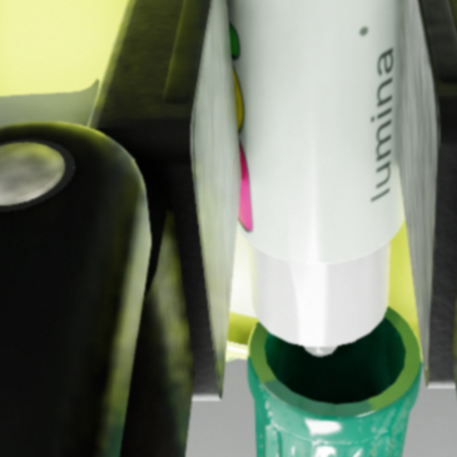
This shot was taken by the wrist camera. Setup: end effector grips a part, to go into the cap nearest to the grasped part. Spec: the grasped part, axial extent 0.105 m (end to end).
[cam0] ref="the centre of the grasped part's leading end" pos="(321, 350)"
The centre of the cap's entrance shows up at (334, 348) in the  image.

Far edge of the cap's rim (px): (337, 299)
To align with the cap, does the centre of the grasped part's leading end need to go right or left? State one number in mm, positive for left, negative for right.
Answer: -1.4
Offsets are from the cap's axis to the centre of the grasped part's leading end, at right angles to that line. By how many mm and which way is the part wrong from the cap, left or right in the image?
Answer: 1.4 mm left
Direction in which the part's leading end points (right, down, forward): [0.05, 0.82, 0.57]
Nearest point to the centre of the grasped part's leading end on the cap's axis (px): (335, 339)
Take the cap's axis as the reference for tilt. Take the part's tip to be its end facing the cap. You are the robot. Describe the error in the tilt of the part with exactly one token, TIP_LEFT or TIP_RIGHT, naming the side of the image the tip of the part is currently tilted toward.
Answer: TIP_RIGHT
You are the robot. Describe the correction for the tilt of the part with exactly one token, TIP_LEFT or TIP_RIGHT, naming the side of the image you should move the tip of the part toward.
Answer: TIP_LEFT
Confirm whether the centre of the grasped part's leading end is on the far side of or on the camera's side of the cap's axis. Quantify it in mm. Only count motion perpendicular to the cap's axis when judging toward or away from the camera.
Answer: Camera's side, 1.7 mm
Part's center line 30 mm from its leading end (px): (314, 109)
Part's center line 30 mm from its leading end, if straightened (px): (333, 109)
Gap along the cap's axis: 1.5 mm
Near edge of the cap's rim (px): (332, 404)
